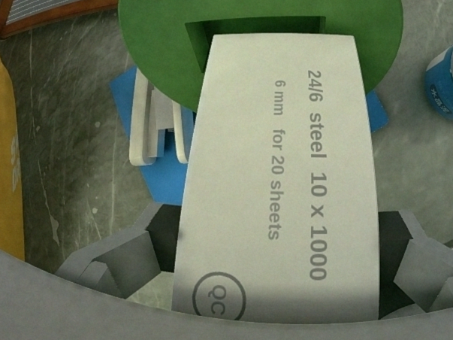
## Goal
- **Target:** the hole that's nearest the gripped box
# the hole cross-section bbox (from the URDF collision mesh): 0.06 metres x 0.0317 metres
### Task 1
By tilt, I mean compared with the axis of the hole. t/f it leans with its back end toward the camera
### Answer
false

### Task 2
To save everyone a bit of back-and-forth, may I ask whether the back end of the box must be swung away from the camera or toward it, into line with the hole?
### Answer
Toward

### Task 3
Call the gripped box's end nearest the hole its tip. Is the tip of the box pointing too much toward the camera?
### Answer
Yes

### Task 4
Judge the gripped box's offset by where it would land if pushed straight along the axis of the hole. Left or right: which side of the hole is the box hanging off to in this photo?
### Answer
right

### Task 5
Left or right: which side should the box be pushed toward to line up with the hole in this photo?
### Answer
left

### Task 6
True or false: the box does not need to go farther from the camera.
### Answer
True

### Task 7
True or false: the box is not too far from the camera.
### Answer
False

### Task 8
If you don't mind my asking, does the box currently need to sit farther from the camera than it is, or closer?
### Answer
closer

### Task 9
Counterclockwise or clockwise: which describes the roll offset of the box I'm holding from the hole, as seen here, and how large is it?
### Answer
Clockwise, 2°.
